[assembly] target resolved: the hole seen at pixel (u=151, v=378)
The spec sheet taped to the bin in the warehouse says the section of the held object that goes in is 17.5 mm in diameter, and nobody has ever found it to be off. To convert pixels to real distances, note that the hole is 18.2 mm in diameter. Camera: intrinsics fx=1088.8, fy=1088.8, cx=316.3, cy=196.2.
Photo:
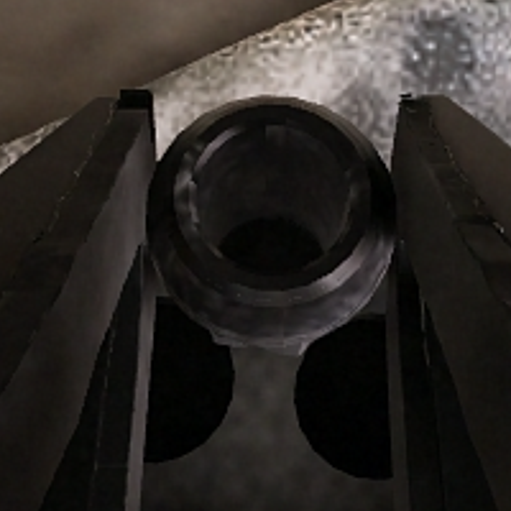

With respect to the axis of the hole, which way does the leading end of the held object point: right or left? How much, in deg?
0°
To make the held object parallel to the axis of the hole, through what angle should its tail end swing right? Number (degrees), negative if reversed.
0
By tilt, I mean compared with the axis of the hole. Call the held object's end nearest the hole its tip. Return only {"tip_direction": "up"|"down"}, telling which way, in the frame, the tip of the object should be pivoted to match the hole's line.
{"tip_direction": "up"}
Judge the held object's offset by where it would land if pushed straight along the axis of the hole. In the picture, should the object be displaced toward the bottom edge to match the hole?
Yes
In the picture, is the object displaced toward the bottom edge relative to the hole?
No
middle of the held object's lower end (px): [268, 280]
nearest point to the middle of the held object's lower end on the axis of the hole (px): [142, 376]
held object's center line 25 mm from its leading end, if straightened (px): [270, 248]
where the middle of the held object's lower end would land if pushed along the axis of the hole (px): [268, 289]
